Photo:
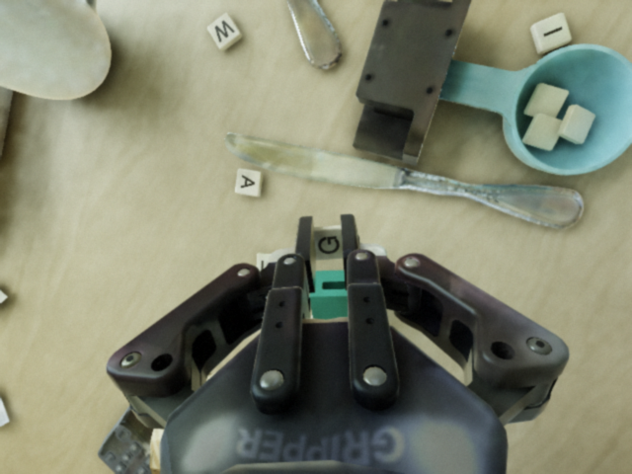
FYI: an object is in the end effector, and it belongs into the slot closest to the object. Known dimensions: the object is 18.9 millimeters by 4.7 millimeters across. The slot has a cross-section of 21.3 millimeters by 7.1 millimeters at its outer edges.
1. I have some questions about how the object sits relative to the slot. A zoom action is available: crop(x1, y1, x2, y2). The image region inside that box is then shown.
crop(280, 190, 420, 330)
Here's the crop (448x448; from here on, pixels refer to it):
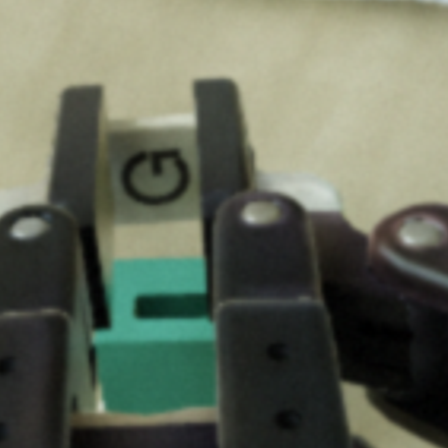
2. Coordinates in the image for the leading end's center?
(160, 218)
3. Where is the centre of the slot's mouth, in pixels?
(188, 305)
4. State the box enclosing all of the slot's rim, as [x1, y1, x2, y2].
[132, 292, 244, 319]
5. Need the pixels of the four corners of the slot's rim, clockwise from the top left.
(135, 295), (244, 292), (244, 317), (132, 319)
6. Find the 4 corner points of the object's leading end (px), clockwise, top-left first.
(107, 215), (213, 207), (215, 221), (106, 229)
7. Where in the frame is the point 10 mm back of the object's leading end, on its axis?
(155, 168)
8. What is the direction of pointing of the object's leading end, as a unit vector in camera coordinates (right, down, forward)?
[0.11, 0.89, 0.45]
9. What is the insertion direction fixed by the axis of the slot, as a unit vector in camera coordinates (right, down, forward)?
[0.11, 0.83, 0.54]
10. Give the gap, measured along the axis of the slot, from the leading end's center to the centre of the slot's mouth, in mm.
26
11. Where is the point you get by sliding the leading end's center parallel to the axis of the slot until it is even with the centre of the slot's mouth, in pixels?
(172, 329)
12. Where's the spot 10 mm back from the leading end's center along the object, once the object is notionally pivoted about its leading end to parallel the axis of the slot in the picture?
(155, 171)
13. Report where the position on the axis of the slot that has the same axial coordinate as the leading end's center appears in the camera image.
(178, 196)
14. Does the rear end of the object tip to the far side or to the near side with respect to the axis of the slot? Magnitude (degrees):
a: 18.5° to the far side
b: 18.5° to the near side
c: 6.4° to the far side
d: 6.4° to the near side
c
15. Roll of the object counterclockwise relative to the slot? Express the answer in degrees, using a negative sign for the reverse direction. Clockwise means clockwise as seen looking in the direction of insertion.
3.7
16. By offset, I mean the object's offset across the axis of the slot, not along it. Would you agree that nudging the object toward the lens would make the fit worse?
Yes
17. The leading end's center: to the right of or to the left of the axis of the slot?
left
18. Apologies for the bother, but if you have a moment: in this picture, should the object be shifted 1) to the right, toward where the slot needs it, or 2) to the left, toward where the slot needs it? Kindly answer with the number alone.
1
